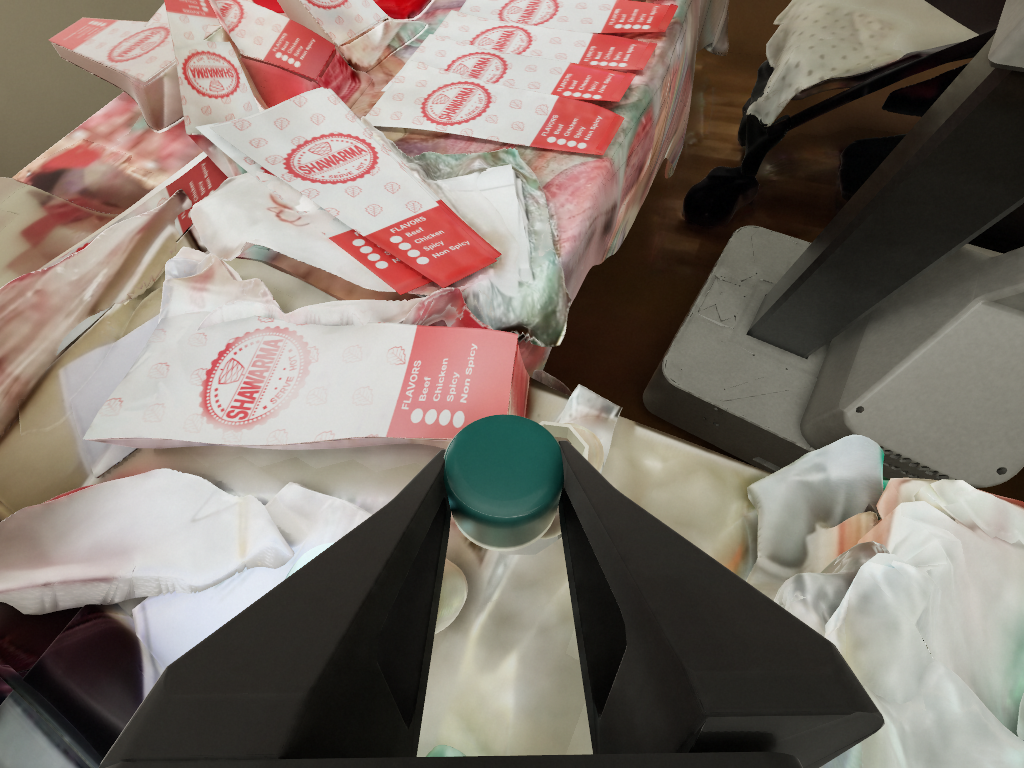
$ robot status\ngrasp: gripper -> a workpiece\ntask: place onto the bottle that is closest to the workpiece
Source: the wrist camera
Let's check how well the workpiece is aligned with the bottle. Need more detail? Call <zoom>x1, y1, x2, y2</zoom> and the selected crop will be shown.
<zoom>360, 380, 640, 660</zoom>
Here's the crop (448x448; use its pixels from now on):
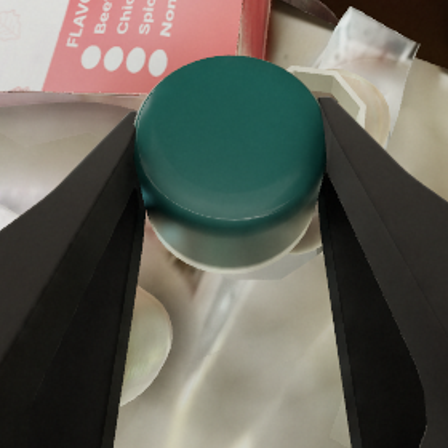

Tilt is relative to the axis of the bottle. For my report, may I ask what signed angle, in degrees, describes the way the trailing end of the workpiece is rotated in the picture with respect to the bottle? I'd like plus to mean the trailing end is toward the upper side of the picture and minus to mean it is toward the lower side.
+21°

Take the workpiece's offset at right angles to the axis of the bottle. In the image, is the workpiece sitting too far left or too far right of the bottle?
Left

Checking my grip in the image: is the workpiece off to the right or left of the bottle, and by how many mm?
Left, 16.5 mm

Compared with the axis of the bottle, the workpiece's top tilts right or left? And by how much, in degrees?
right, 7°

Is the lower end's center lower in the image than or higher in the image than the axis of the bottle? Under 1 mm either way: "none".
lower

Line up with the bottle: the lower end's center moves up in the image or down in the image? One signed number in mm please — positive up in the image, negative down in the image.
+17.4

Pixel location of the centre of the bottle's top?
(307, 120)

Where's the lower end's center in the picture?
(230, 184)

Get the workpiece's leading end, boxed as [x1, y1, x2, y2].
[144, 111, 316, 274]

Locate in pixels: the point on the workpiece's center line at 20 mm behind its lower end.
(230, 133)

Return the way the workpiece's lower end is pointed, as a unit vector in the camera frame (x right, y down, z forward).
[-0.02, 0.69, 0.72]

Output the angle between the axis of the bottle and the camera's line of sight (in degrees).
12°

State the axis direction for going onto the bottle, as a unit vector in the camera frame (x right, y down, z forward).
[0.11, 0.39, 0.91]

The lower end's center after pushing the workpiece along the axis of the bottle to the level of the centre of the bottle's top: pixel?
(243, 193)

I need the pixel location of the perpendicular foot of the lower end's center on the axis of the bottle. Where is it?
(306, 99)
